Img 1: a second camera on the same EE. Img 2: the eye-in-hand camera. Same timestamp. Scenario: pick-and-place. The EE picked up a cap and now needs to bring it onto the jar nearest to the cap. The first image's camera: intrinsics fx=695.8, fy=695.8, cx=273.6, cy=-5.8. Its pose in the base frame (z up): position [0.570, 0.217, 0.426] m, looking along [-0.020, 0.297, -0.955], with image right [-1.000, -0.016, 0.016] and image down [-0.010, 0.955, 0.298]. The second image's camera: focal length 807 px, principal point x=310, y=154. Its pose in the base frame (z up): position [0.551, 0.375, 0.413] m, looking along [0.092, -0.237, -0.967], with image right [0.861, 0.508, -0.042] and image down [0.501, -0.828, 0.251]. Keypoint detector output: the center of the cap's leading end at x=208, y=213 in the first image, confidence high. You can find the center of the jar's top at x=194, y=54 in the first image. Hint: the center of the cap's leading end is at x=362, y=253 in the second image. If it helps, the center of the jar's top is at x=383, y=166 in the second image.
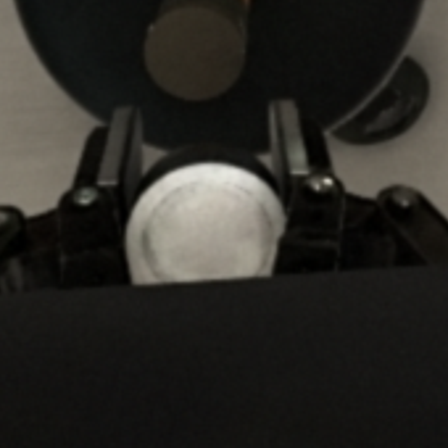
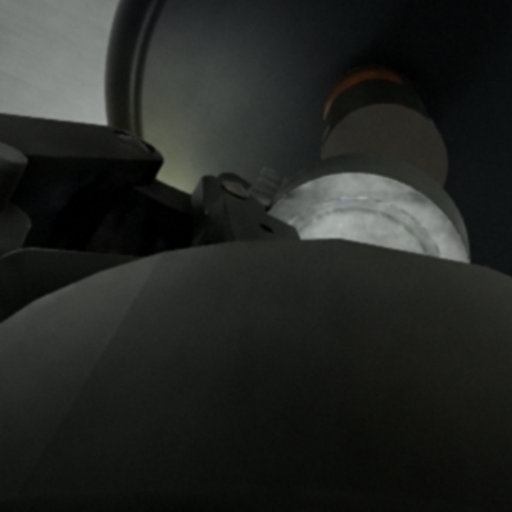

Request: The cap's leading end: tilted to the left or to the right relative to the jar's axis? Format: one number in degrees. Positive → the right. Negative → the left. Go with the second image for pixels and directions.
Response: 6
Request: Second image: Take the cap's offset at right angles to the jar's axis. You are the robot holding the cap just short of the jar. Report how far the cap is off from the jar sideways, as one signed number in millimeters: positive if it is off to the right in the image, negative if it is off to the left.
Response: -9.0 mm
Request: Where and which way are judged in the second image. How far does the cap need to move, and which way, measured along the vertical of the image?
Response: 10.1 mm toward the bottom
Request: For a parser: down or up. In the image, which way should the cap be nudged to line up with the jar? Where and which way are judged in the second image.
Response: down
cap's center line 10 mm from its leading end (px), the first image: x=208, y=234
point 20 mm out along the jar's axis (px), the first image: x=189, y=75
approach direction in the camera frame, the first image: [-0.02, -0.30, 0.95]
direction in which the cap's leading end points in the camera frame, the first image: [-0.09, -0.21, 0.97]
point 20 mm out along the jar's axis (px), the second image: x=387, y=184
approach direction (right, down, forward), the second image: [0.04, -0.25, 0.97]
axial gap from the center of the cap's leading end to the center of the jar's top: 100.6 mm
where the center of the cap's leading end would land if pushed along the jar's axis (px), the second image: x=356, y=134
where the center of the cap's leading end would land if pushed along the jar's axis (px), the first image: x=226, y=64
